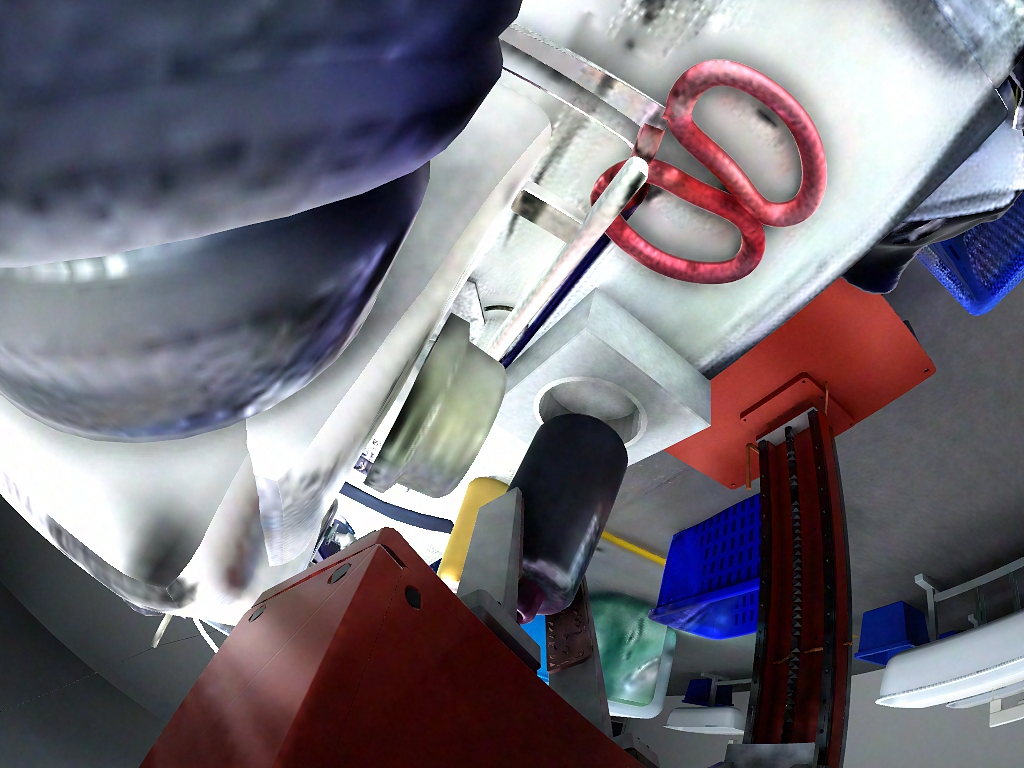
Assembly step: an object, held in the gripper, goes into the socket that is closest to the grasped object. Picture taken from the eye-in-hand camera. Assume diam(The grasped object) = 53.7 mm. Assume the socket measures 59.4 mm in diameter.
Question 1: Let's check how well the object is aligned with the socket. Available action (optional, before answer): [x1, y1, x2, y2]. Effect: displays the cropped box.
[460, 330, 800, 670]
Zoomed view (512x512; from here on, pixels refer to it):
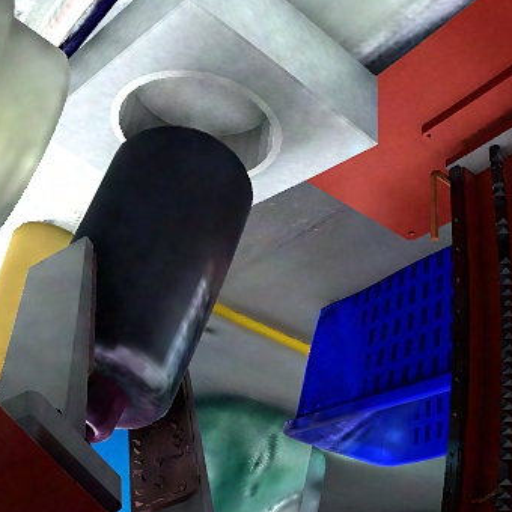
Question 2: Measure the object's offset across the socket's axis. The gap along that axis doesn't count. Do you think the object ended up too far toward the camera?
No
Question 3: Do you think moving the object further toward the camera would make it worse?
No
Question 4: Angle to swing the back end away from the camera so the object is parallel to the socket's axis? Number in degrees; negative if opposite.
14
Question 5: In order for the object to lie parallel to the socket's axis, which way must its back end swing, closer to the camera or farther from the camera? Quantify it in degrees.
14° farther
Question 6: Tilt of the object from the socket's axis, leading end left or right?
Right
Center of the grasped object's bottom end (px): (183, 180)
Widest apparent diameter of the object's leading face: 138 px
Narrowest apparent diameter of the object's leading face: 102 px
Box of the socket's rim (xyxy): [118, 76, 272, 178]
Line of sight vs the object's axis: 43°
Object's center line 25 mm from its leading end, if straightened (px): (169, 238)
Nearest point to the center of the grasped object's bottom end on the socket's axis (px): (186, 170)
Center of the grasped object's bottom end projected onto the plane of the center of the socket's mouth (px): (192, 142)
